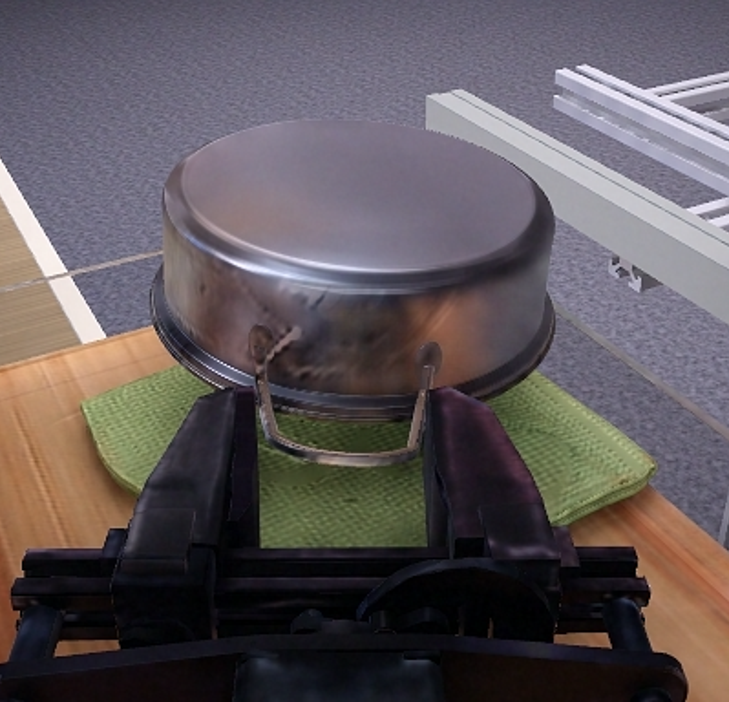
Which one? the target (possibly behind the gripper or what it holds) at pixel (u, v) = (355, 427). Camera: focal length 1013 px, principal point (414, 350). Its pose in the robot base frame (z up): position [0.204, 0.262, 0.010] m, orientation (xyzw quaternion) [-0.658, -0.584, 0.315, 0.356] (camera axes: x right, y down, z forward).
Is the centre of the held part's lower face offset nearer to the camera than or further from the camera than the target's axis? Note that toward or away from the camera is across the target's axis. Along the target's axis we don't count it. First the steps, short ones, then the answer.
Lower end at (353, 298), target at (355, 427)
Gap along the axis ≈ 26.2 mm
Pushed straight on, it lands at (357, 387)
Its miss has a component of 39.5 px further from the camera
Scale that way ≈ 2.39 px/mm
Offset = 39.5 / 2.39 = 16.5 mm
=> Further

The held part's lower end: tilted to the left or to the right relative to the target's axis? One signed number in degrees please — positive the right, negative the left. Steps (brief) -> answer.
Lower end at (353, 298)
20 mm back along its center line: (358, 224)
If it were straight, that would be at (350, 223)
The difference has a component of 8.0 px to the right
At about 4.35 px/mm, that's 8.0 / 4.35 = 1.8 mm
Its rear end leans asin(1.8 / 20) = 5° that way, so its lower end points to the left
=> -5

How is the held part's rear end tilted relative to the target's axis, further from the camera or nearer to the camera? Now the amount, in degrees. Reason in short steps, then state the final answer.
If it were straight, the held part would be seen about 60° from end-on
It's seen about 59° from end-on
Its rear end leans 60 - 59 = 1° nearer to the camera, so its lower end points further from the camera
=> 1° nearer

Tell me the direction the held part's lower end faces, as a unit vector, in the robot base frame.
[-0.02, -0.09, -1.00]

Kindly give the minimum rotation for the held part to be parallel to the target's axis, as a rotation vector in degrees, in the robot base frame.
[5, -1, 0]

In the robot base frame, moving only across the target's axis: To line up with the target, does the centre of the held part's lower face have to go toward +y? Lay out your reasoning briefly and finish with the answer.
Move to the right ≈ -0.7 mm, along [0.05, 1.00, 0.00]
Move further from the camera ≈ -16.6 mm, along [-1.00, 0.05, 0.00]
y: -0.7 × 1.0 + -16.6 × 0.05 = -1.5 mm
=> No

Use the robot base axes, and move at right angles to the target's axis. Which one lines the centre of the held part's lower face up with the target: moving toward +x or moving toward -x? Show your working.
Move to the right ≈ -0.7 mm, along [0.05, 1.00, 0.00]
Move further from the camera ≈ -16.6 mm, along [-1.00, 0.05, 0.00]
x: -0.7 × 0.05 + -16.6 × -1.0 = 16.6 mm
=> +x
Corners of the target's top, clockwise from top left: (64, 398), (419, 278), (673, 458), (251, 674)
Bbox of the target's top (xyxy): [64, 278, 673, 674]
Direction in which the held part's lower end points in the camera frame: [-0.09, 0.83, 0.55]
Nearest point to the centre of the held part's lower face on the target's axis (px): (352, 335)
